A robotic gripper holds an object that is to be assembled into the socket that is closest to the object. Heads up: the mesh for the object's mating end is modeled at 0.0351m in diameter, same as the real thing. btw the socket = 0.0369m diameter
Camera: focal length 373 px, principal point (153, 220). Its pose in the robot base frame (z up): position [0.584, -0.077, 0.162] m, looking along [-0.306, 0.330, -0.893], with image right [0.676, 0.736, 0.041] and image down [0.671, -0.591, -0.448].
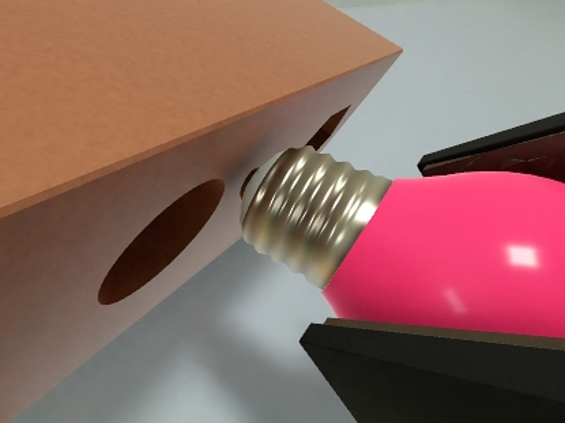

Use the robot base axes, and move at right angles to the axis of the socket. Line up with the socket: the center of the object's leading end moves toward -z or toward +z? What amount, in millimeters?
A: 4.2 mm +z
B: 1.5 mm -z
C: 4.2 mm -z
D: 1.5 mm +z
C

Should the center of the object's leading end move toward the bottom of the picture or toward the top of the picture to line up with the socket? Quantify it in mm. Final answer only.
Down, 22.4 mm

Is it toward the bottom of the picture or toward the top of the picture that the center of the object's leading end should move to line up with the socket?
Down

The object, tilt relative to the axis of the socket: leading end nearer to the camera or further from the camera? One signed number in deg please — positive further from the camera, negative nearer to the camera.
6

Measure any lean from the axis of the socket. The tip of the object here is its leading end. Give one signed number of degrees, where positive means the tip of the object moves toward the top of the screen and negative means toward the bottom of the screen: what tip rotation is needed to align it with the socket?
12

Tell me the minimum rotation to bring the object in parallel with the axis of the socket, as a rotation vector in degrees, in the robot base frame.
[0, 11, -8]

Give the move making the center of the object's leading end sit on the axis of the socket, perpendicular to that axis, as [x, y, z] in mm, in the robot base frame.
[0.0, -23.0, -4.2]

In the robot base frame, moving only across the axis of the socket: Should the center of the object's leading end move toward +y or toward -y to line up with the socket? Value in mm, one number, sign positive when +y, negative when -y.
-23.0

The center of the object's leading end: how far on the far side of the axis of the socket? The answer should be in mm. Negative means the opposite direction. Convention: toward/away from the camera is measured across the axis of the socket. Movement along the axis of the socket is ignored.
6.6

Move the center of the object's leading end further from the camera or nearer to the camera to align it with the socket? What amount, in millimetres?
Nearer, 6.6 mm

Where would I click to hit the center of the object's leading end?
(246, 181)

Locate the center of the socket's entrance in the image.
(164, 244)

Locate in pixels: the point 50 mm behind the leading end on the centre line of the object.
(503, 312)

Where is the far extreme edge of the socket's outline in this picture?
(183, 249)

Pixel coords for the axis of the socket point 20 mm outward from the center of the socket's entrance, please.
(233, 313)

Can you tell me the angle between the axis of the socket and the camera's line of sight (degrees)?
76 degrees

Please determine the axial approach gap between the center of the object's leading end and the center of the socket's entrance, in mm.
2.0 mm

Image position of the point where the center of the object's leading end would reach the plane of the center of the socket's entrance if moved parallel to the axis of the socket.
(239, 175)

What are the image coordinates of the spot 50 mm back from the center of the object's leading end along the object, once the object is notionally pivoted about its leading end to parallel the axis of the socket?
(449, 354)
